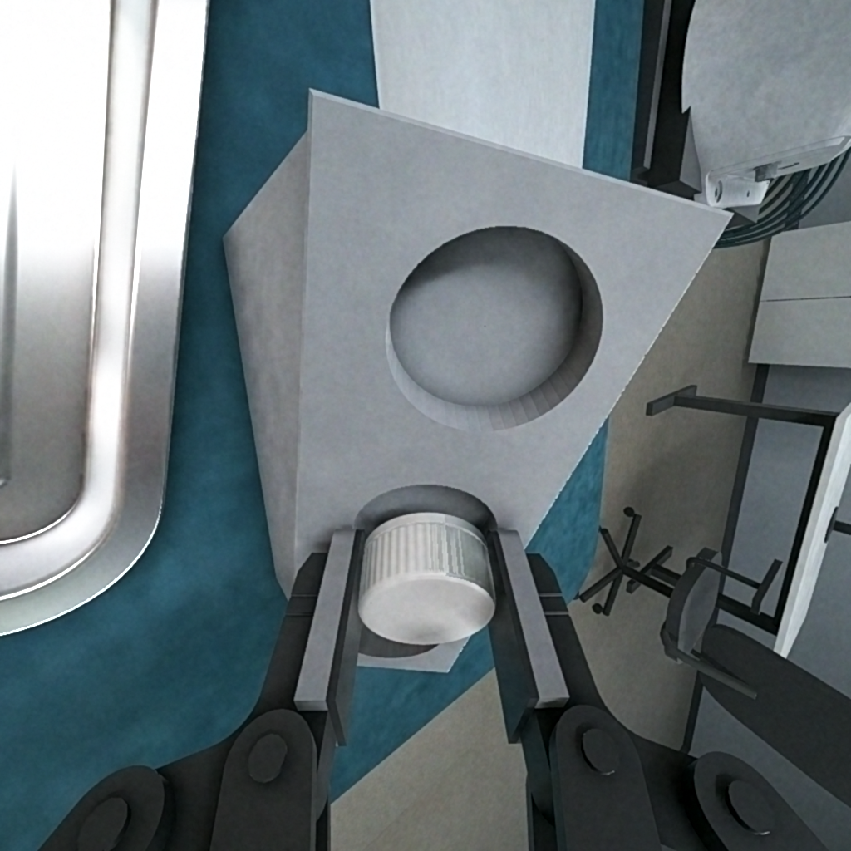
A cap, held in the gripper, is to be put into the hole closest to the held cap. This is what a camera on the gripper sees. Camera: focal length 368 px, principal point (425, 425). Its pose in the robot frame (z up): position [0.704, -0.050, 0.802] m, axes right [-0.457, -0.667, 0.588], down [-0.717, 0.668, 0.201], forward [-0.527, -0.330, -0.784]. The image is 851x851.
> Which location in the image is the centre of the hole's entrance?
(425, 536)
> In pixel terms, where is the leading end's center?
(425, 553)
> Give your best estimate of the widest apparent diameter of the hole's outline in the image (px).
146
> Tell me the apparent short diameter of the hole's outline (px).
93
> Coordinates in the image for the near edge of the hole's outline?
(424, 484)
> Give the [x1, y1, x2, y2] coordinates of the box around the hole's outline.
[352, 484, 497, 577]
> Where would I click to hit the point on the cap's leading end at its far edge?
(426, 586)
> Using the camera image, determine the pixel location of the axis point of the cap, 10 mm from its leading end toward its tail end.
(426, 588)
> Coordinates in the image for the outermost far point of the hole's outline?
(425, 577)
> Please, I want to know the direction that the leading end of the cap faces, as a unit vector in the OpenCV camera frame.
[-0.02, -0.59, 0.81]
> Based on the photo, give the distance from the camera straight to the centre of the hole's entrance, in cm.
10.2 cm
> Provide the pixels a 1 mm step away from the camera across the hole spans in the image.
2.4
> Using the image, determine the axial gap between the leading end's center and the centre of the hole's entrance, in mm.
3
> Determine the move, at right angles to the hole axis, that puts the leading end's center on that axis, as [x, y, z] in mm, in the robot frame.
[3.0, -1.1, 0.9]
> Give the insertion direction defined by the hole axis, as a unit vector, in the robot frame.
[0.00, -0.65, -0.76]
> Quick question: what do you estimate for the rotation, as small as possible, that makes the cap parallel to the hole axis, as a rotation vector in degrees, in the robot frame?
[0, 0, 0]
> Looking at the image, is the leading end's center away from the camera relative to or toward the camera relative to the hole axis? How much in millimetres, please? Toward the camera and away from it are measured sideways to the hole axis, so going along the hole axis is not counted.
3 mm away
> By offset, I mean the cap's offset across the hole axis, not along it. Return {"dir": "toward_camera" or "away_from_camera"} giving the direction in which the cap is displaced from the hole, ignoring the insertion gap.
{"dir": "away_from_camera"}
